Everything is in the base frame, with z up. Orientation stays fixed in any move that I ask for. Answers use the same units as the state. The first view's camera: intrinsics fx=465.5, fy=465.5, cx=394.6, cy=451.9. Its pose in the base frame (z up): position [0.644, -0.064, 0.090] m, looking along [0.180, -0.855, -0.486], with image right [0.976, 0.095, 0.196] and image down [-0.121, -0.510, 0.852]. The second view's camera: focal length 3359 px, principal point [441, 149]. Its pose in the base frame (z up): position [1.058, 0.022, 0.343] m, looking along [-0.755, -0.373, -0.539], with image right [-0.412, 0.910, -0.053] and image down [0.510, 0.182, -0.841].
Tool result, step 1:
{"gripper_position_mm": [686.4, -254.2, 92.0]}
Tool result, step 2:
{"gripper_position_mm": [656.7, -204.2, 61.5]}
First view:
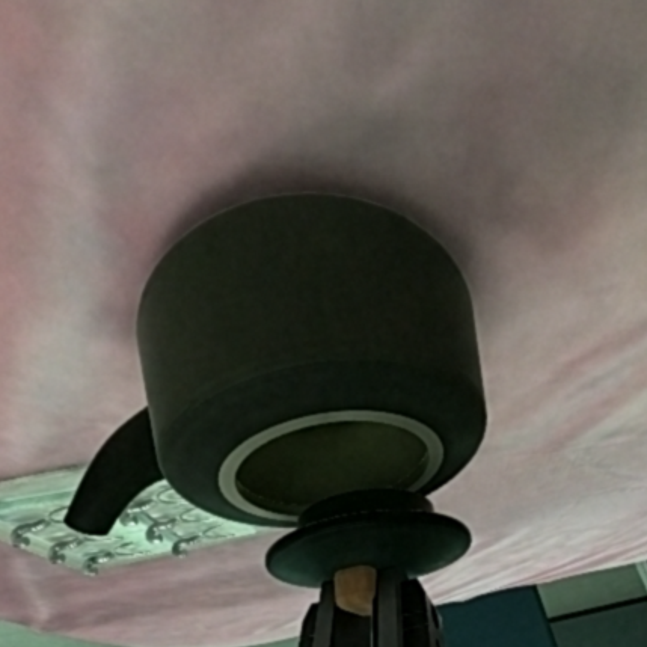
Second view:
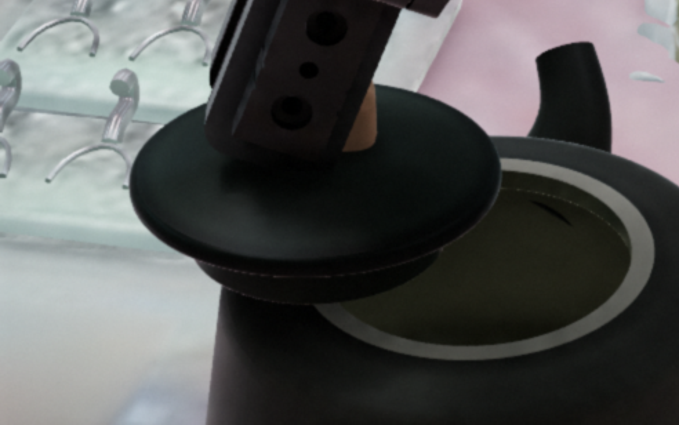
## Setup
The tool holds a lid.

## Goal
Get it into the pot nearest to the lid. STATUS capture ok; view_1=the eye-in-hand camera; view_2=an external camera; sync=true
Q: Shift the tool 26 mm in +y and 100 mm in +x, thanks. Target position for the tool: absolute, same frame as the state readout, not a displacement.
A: [756.7, -178.2, 61.5]
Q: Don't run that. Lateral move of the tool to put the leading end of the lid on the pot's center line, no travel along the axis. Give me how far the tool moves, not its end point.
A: [-8.6, 24.3, 0.0]
